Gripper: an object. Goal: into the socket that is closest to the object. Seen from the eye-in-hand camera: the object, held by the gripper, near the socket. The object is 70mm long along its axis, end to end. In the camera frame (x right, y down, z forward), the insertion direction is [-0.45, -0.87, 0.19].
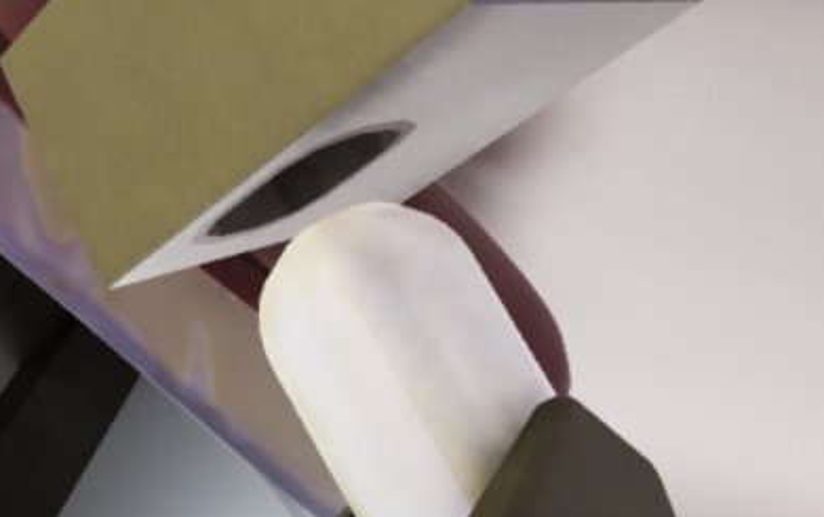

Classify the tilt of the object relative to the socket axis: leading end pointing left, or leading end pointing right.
Left
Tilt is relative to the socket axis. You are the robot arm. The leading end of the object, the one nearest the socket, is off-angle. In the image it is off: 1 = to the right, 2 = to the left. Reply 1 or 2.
2
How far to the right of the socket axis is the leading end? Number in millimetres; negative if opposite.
-0.1
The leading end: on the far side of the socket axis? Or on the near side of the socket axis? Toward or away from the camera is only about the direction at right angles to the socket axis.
Near side
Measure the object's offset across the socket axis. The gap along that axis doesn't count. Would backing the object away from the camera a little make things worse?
No
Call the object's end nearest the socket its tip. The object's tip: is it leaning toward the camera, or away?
toward
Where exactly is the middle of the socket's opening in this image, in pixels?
(303, 184)
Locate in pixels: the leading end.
(321, 222)
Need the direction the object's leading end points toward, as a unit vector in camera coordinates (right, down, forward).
[-0.50, -0.86, 0.13]
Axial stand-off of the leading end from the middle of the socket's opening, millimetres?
7.9 mm
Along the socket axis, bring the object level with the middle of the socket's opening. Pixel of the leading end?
(288, 156)
